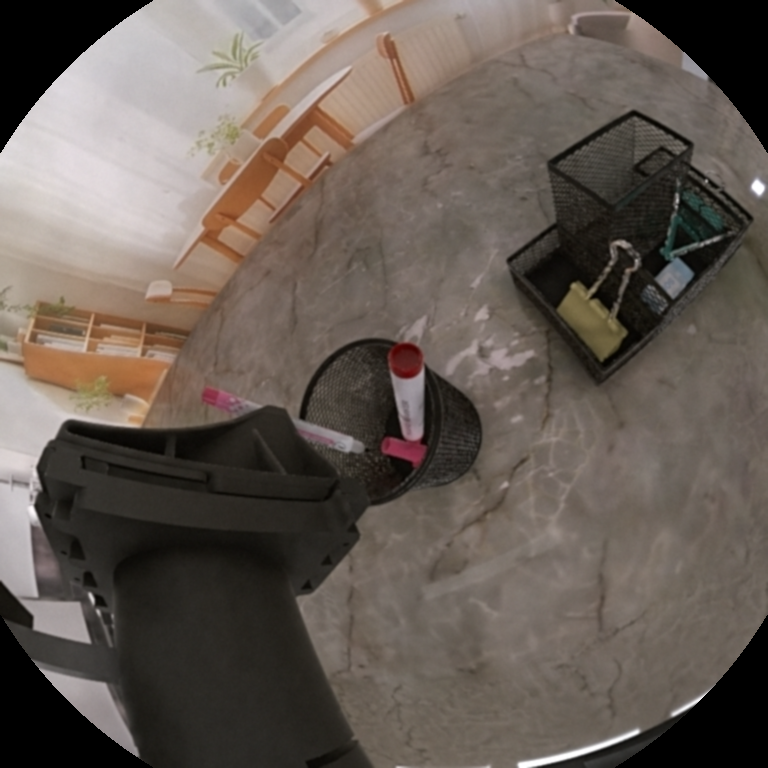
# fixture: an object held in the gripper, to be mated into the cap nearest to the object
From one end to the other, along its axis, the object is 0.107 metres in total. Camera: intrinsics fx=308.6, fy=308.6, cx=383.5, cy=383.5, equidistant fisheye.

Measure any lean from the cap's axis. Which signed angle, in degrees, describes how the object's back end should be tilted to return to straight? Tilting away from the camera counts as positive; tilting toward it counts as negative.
-1.6°
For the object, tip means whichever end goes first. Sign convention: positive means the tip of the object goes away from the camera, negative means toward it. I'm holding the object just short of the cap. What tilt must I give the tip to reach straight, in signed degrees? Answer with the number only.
1.6
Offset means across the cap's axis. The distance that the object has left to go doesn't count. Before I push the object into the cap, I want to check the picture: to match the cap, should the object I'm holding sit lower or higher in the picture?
higher
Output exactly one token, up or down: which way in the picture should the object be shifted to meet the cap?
up
